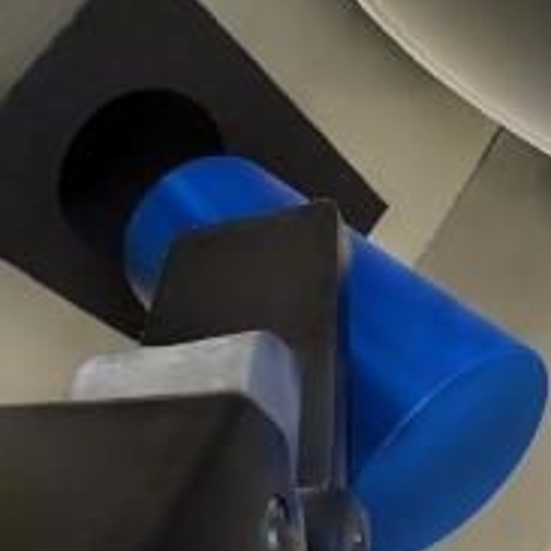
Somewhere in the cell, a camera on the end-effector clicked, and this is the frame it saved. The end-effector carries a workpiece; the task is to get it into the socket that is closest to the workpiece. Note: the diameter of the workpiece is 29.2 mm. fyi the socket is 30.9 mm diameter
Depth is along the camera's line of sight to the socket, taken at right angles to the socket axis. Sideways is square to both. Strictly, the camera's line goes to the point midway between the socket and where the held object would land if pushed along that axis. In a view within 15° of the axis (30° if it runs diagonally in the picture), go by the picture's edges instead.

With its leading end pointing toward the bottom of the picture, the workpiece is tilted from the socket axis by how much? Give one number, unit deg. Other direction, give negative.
-4

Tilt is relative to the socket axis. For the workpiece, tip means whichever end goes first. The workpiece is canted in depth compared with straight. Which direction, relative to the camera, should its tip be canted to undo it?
Toward the camera

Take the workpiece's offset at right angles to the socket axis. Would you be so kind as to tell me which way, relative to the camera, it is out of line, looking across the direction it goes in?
Away from the camera

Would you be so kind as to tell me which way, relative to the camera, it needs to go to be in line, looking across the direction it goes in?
Toward the camera
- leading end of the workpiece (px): (205, 237)
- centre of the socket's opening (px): (146, 179)
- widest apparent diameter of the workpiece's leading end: 177 px
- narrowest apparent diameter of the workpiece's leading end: 140 px
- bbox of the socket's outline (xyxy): [58, 88, 225, 263]
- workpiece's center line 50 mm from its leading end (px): (400, 417)
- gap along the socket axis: 8.7 mm
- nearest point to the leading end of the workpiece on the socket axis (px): (170, 197)
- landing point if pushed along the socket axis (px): (180, 218)
